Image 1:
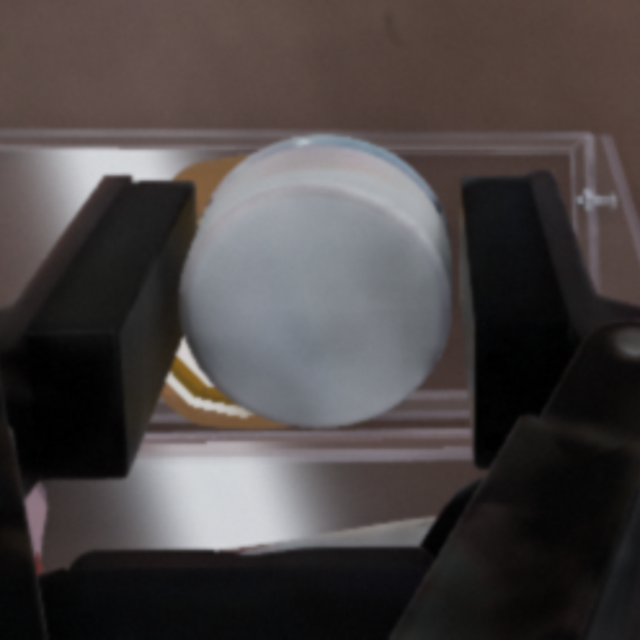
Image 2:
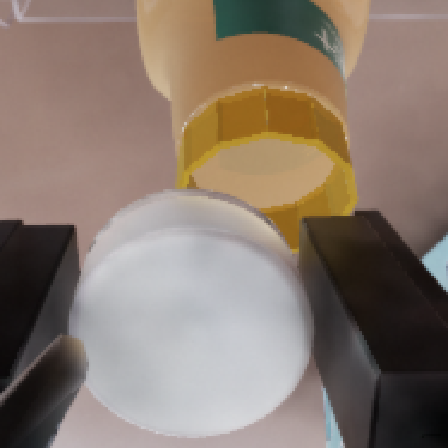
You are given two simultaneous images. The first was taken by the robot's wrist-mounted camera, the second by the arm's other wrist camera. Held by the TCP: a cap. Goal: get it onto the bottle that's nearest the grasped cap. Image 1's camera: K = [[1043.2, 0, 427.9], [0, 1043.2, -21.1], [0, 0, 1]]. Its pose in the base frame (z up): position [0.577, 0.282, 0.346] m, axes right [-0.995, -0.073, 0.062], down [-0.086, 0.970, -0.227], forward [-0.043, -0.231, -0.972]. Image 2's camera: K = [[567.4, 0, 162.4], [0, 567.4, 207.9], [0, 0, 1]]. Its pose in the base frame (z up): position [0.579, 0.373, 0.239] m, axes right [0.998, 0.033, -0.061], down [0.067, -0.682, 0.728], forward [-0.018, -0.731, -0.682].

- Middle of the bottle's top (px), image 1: (243, 309)
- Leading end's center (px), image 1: (325, 252)
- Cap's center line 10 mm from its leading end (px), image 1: (319, 286)
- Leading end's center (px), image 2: (189, 289)
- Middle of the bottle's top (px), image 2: (264, 202)
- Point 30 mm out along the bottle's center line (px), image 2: (277, 348)
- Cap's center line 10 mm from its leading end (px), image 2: (189, 318)
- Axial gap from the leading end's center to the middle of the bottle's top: 13.3 mm
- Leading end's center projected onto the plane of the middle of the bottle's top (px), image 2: (191, 233)
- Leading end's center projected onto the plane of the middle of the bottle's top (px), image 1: (327, 250)
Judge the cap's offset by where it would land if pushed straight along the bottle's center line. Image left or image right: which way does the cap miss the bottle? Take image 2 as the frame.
Image left
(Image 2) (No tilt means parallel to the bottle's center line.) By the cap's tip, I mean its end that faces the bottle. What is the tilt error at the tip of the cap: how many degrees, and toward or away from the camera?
26° away from the camera
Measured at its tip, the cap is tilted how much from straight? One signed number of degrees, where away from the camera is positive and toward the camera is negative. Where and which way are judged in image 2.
+26°
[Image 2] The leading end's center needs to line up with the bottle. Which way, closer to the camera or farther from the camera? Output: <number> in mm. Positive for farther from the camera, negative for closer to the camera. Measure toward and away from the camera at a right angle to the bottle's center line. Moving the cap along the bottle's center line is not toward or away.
-8.5
